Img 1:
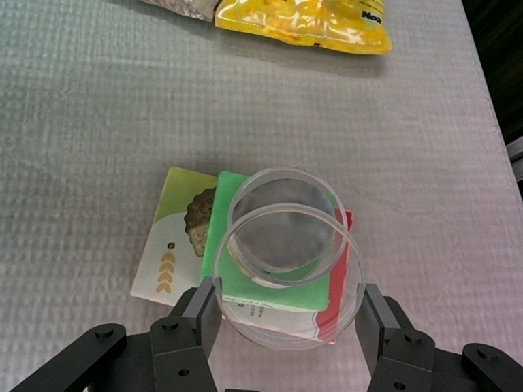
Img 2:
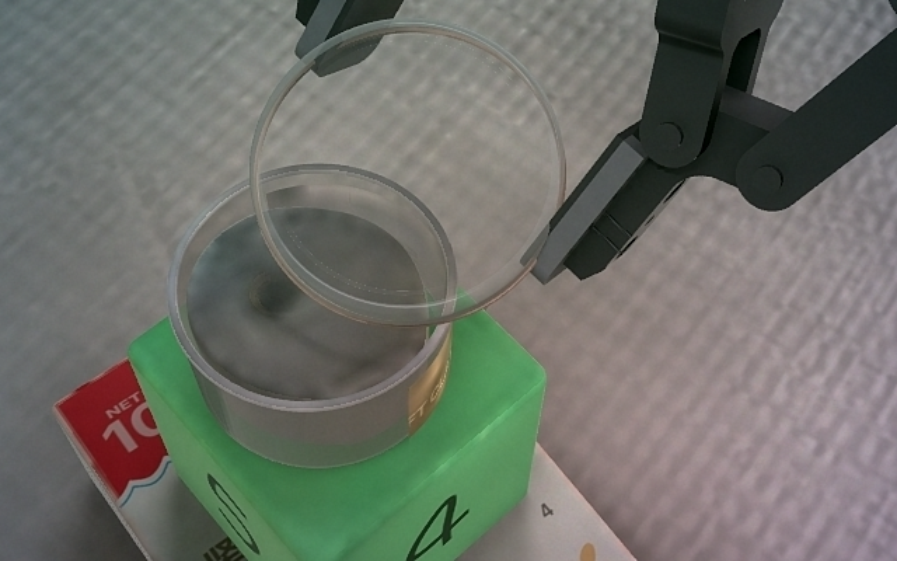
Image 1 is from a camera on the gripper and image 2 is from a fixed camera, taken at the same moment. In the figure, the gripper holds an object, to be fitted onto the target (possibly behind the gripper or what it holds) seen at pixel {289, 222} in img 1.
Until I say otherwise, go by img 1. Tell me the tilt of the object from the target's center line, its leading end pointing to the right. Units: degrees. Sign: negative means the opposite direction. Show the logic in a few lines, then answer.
Leading end at (287, 272)
10 mm back along its center line: (288, 262)
If it were straight, that would be at (293, 269)
The difference has a component of 4.1 px to the left
At about 2.46 px/mm, that's 4.1 / 2.46 = 1.7 mm
Its upper end leans asin(1.7 / 10) = 10° that way, so its leading end points to the right
Answer: 10
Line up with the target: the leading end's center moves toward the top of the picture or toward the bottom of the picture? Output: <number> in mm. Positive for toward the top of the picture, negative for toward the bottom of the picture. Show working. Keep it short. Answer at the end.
Leading end at (287, 272), target at (289, 222)
Gap along the axis ≈ 13.1 mm
Pushed straight on, it lands at (281, 275)
Its miss has a component of 53.5 px toward the bottom of the picture
Scale that way ≈ 2.13 px/mm
Offset = 53.5 / 2.13 = 25.1 mm
Answer: 25.1
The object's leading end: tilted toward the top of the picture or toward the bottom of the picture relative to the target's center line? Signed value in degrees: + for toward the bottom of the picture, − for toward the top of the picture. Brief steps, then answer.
Leading end at (287, 272)
10 mm back along its center line: (288, 262)
If it were straight, that would be at (293, 269)
The difference has a component of 7.3 px toward the top of the picture
At about 2.55 px/mm, that's 7.3 / 2.55 = 2.9 mm
Its upper end leans asin(2.9 / 10) = 17° that way, so its leading end points toward the bottom of the picture
Answer: 17
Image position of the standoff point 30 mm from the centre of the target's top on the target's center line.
(306, 204)
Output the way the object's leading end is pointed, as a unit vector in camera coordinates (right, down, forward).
[0.03, 0.57, 0.82]
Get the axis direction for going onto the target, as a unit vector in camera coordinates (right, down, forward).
[-0.15, 0.31, 0.94]
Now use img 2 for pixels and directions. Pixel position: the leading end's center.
(408, 174)
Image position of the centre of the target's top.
(312, 277)
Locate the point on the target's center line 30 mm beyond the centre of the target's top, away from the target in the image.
(299, 190)
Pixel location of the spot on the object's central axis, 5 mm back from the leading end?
(406, 166)
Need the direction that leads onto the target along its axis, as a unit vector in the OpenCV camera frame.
[-0.01, 0.53, 0.85]
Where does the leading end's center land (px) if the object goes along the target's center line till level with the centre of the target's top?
(409, 211)
